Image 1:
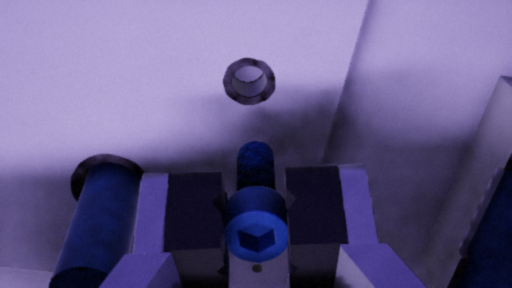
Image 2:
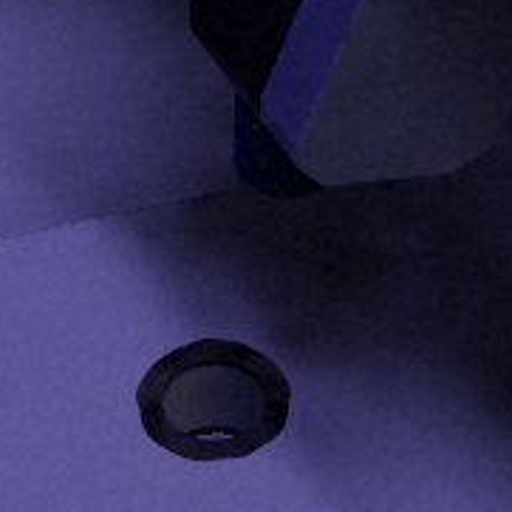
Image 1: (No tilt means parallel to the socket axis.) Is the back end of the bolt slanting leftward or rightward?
It slants leftward.
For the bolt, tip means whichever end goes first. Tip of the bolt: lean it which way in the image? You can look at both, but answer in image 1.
Left
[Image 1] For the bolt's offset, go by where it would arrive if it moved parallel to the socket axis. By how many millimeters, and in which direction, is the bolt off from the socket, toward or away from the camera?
6.7 mm away from the camera
